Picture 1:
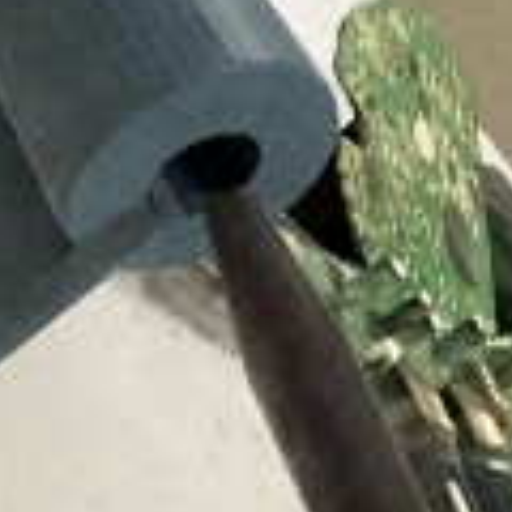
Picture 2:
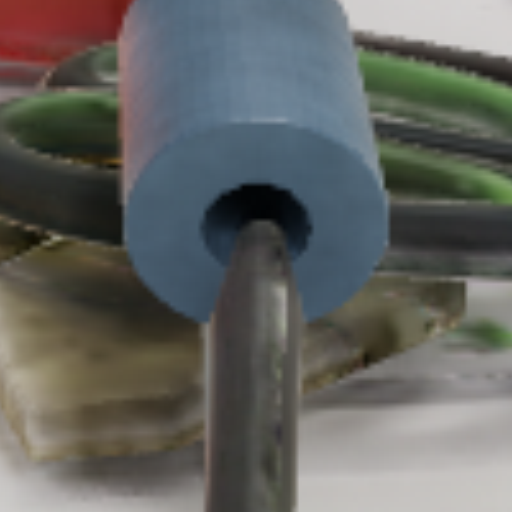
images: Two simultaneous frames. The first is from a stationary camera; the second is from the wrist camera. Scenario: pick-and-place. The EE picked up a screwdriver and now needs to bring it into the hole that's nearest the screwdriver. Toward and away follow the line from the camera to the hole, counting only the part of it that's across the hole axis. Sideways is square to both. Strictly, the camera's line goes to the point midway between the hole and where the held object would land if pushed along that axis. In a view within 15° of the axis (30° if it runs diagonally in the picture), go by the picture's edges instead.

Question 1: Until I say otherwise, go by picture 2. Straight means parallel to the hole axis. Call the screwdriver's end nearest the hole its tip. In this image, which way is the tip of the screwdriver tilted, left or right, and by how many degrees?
Right, 4 degrees

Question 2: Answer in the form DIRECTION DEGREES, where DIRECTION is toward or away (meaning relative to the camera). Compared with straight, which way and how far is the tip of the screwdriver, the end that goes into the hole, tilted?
toward 5

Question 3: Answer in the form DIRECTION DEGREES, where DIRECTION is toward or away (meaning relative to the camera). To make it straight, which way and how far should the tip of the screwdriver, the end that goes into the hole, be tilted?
away 5

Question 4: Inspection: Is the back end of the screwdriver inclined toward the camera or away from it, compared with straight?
The back end is inclined 5° away from the camera.
